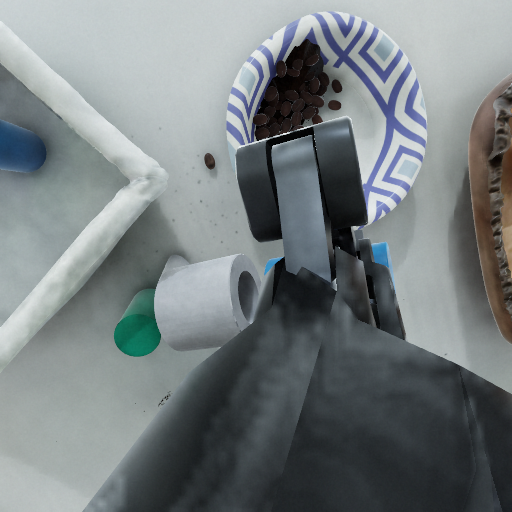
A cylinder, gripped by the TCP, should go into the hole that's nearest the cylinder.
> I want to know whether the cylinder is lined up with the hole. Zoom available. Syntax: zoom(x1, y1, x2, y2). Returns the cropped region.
zoom(150, 130, 450, 430)
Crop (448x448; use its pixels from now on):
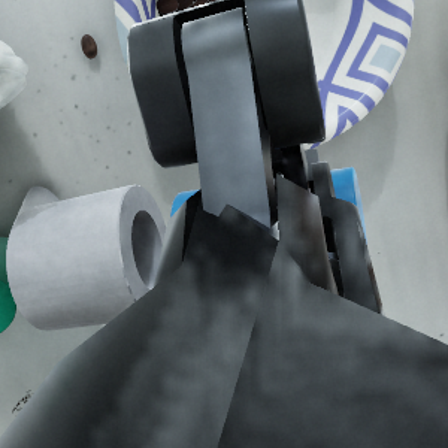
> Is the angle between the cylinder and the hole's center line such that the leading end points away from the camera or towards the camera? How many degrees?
away, 5.1°
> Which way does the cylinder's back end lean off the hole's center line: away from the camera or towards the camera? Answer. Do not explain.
towards
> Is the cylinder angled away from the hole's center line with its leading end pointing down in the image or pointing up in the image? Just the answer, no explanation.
up
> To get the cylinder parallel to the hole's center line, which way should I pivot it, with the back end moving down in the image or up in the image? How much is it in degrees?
up, 3.6°
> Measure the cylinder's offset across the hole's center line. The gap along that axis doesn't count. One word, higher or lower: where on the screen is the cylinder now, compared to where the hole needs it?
higher
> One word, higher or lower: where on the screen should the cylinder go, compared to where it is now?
lower
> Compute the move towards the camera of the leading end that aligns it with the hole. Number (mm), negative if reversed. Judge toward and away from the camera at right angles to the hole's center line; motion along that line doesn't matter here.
-11.7
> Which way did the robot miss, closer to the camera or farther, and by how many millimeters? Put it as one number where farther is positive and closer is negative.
-11.7 mm
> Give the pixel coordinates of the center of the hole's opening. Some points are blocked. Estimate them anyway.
(148, 249)
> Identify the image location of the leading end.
(186, 230)
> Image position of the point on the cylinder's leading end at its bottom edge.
(190, 270)
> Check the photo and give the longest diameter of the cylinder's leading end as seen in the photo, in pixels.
78 px
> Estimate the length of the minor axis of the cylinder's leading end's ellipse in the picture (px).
30 px
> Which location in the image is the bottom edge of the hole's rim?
(155, 289)
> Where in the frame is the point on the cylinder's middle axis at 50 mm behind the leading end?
(327, 215)
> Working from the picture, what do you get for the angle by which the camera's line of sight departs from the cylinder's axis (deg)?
67.5°
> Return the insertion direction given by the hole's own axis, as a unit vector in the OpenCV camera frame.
[-0.92, 0.20, 0.34]
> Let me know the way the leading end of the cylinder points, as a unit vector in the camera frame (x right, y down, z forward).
[-0.90, 0.14, 0.42]
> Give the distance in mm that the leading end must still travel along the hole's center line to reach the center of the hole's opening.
20.6 mm
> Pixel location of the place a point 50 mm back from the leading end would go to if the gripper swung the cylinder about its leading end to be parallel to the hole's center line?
(326, 205)
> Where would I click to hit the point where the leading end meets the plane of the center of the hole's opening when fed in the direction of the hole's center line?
(135, 240)
